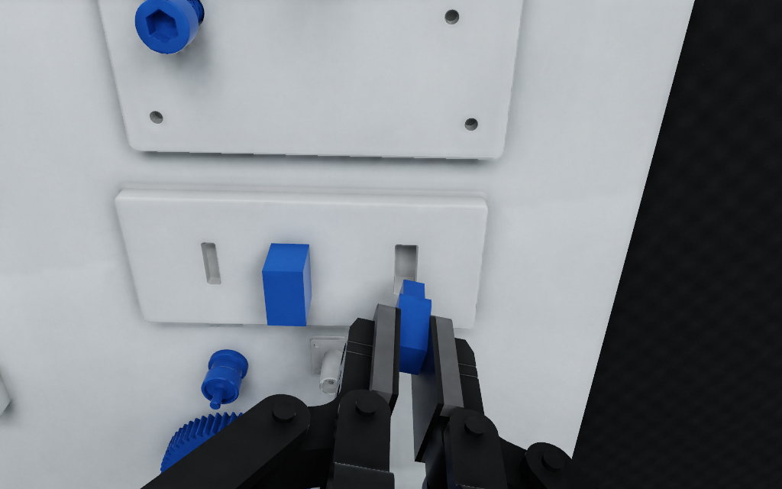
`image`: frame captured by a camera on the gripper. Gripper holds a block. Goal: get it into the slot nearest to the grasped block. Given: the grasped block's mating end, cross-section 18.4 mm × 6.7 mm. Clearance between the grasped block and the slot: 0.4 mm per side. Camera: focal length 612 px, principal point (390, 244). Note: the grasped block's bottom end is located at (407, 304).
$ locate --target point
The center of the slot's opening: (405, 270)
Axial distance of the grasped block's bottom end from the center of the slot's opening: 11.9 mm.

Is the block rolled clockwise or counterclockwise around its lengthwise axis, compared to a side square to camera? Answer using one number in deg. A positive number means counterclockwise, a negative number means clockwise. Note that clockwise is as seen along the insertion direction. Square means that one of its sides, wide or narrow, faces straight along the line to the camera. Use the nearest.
-14
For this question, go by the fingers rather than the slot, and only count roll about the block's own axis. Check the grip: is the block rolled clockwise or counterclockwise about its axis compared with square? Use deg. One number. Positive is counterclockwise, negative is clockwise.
1
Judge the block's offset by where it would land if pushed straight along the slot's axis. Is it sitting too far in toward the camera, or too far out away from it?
Too far out away from it
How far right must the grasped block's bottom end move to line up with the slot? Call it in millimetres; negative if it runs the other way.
0
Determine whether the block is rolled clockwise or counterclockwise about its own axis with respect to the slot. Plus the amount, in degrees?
13° clockwise
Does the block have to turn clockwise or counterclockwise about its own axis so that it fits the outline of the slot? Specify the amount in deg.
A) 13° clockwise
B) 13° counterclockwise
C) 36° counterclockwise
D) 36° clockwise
B
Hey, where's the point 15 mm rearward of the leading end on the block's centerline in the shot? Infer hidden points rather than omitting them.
(407, 335)
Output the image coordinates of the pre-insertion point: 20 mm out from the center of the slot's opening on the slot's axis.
(406, 307)
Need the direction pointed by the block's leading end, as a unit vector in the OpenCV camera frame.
[0.02, -0.54, 0.84]
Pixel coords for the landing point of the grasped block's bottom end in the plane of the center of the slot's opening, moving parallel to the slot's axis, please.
(406, 282)
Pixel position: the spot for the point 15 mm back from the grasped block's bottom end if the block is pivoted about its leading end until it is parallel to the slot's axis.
(407, 334)
